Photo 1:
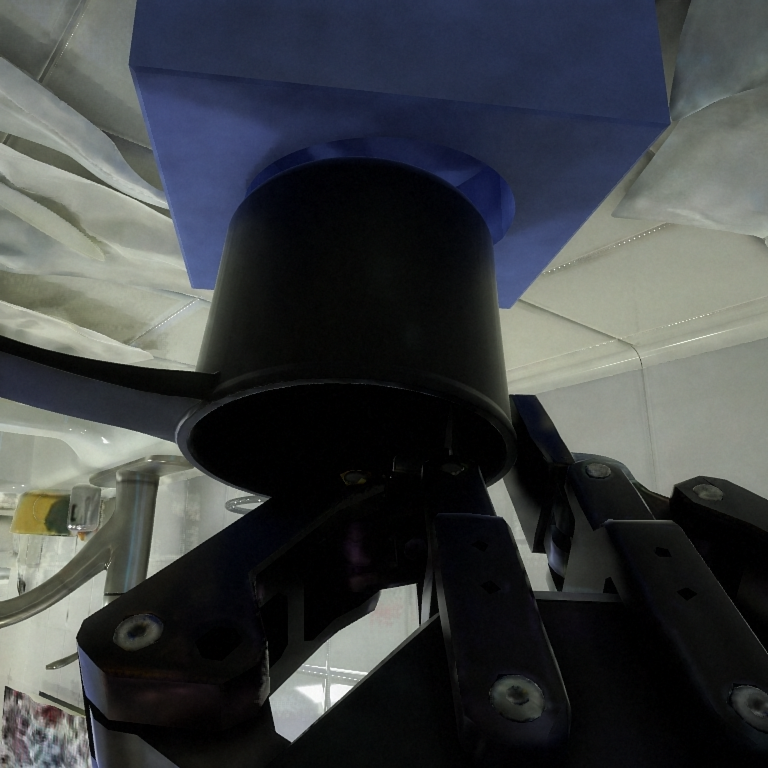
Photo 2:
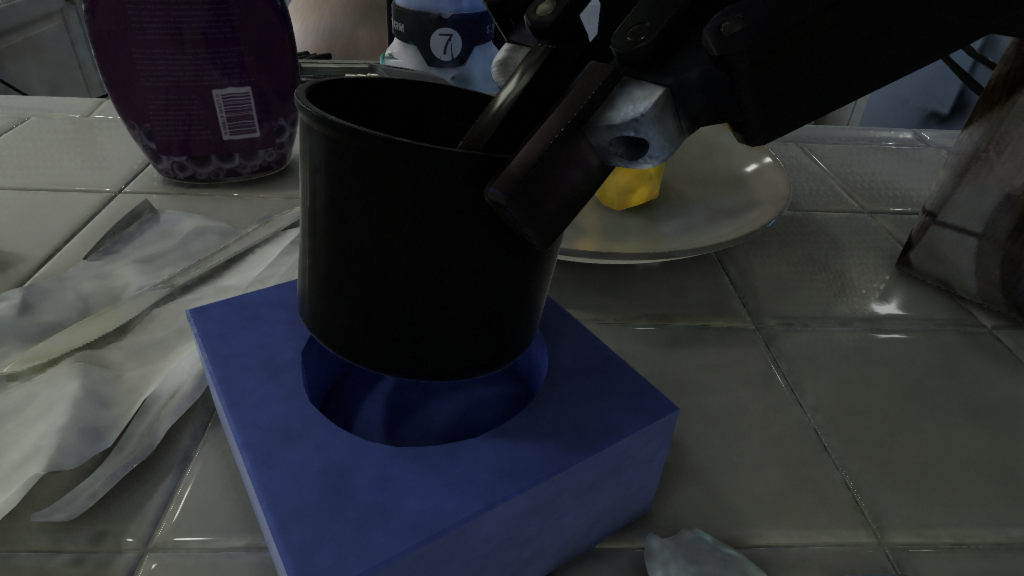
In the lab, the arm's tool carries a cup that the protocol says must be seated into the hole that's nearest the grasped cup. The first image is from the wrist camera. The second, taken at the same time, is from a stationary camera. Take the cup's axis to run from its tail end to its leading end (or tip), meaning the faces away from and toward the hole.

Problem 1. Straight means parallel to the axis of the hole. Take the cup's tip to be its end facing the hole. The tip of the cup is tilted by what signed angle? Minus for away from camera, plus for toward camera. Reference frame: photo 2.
+7°
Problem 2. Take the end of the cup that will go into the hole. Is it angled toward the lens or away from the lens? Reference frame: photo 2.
Toward the lens
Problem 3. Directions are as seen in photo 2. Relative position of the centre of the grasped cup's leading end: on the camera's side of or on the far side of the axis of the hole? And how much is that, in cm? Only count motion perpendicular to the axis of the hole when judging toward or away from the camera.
far side, 0.51 cm
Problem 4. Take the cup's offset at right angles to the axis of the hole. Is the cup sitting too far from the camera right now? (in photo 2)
Yes
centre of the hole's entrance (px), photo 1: (379, 220)
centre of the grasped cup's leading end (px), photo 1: (359, 247)
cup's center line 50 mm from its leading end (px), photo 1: (354, 412)
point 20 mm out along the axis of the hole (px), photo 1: (379, 287)
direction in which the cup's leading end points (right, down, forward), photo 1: [0.01, -0.88, 0.48]
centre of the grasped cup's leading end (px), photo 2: (417, 318)
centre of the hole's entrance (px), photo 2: (425, 351)
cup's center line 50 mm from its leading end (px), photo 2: (444, 157)
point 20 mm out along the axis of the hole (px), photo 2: (423, 298)
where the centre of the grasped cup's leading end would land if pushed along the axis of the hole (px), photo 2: (418, 340)
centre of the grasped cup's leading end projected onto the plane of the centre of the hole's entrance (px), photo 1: (360, 218)
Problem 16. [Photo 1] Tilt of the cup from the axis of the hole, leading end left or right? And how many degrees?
right, 1°
